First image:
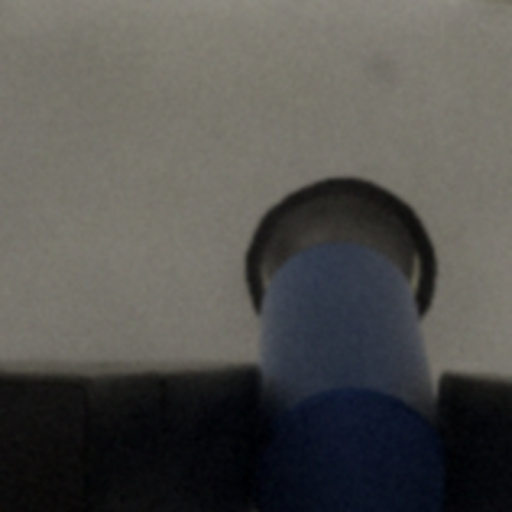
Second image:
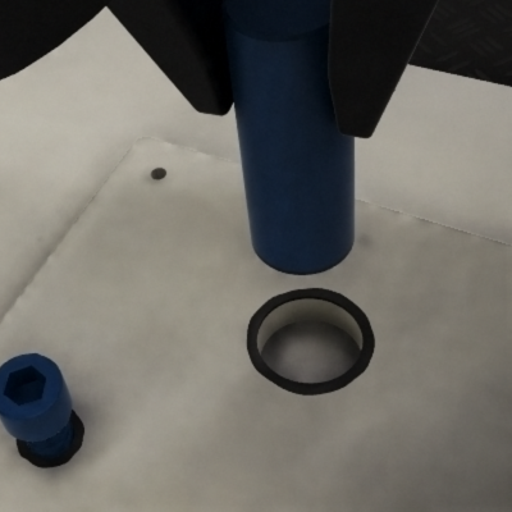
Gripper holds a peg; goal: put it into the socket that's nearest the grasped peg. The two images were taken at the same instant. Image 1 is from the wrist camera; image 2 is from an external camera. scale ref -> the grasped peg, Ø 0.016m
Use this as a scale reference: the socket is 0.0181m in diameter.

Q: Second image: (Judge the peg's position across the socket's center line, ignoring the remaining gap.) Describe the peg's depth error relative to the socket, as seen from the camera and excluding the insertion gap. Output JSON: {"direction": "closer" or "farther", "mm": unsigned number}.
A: {"direction": "farther", "mm": 3}

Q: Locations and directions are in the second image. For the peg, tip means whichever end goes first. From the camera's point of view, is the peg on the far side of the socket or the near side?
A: The far side

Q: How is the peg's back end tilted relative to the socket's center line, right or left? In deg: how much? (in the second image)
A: 1° right

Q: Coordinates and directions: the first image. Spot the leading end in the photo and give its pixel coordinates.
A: [338, 314]

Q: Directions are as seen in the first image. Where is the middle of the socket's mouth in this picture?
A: [340, 271]

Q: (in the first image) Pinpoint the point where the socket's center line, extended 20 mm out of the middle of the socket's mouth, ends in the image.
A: [342, 321]

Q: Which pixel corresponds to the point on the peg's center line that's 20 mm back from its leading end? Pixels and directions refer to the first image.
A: [343, 374]

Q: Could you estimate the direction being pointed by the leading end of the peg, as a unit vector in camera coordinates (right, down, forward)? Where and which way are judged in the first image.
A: [-0.02, -0.27, 0.96]

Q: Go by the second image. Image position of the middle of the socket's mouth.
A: [308, 338]

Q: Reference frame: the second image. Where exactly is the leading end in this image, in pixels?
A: [302, 236]

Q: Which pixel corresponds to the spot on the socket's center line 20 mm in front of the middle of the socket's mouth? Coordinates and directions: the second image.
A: [303, 272]

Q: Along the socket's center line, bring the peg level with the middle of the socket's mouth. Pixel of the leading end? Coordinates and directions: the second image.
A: [309, 326]

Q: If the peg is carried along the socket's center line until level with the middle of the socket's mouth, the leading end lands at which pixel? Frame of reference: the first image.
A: [336, 250]
